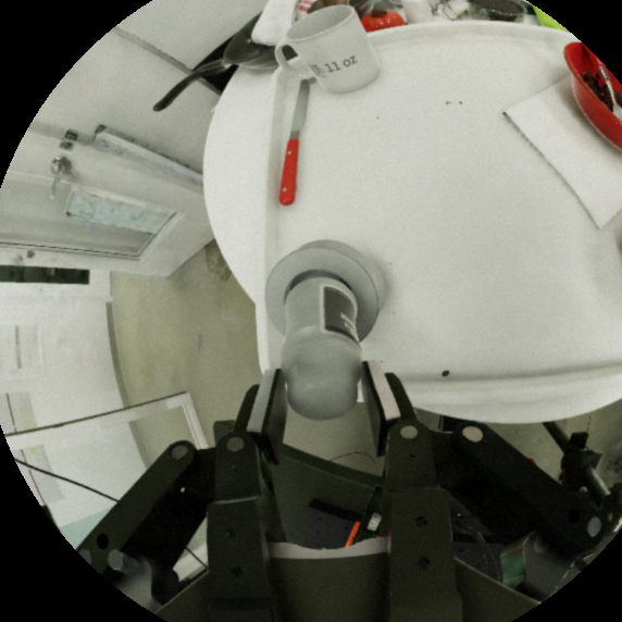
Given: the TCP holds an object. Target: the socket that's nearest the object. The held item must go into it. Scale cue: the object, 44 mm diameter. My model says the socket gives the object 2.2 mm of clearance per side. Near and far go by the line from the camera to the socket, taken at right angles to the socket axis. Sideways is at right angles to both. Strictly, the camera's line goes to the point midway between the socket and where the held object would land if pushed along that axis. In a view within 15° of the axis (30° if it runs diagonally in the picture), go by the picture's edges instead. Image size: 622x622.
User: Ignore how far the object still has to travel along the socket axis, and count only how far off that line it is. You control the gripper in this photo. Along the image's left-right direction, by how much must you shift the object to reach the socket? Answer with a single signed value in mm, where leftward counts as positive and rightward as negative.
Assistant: +2.0 mm

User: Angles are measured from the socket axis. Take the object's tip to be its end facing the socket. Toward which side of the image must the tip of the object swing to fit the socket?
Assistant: Right

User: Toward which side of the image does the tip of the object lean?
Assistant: Left

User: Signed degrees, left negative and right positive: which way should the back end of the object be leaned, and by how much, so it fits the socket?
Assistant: -13°

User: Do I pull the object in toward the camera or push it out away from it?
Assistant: Push it out away from the camera, 2.8 mm.

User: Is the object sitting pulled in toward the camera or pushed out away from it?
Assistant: Pulled in toward the camera, 2.8 mm.
